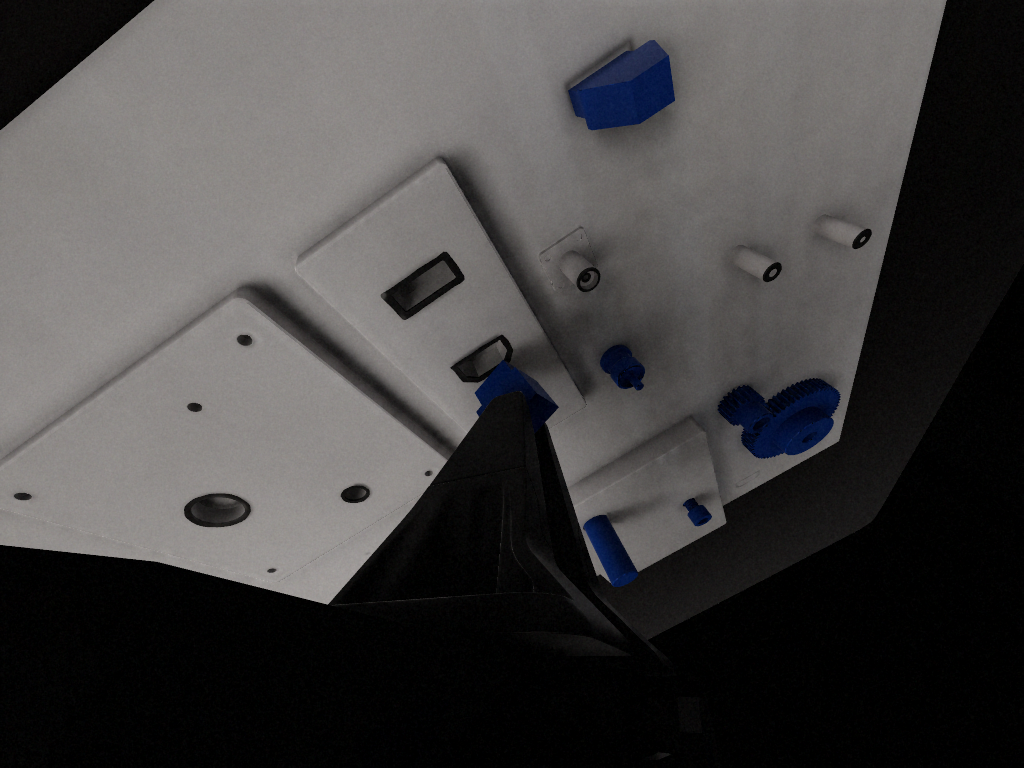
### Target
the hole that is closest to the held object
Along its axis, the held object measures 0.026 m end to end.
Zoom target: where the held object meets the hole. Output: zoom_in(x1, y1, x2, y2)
zoom_in(450, 310, 560, 420)
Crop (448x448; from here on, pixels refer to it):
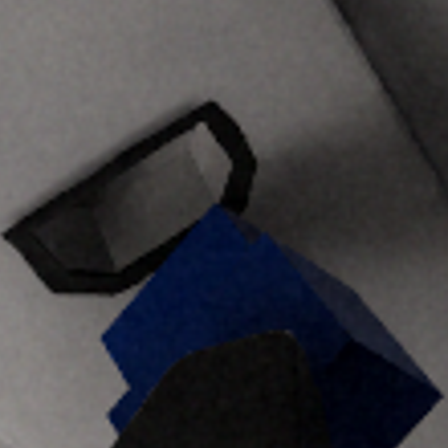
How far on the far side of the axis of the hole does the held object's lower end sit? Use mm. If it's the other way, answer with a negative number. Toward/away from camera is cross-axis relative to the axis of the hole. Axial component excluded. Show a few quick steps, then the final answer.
Leading end at (187, 288), hole at (143, 211)
Gap along the axis ≈ 5.9 mm
Pushed straight in, it lands at (170, 250)
Its miss has a component of 45.8 px away from the camera
Scale that way ≈ 8.37 px/mm
Offset = 45.8 / 8.37 = 5.5 mm
Answer: 5.5
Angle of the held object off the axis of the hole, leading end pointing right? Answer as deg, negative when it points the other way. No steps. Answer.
-7
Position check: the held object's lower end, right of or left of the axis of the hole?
right
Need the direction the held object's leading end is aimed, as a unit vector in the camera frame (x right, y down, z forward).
[-0.41, -0.55, 0.73]
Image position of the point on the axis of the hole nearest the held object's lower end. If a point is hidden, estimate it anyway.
(160, 250)
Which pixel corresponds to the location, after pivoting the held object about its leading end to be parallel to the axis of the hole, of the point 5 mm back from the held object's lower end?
(202, 323)
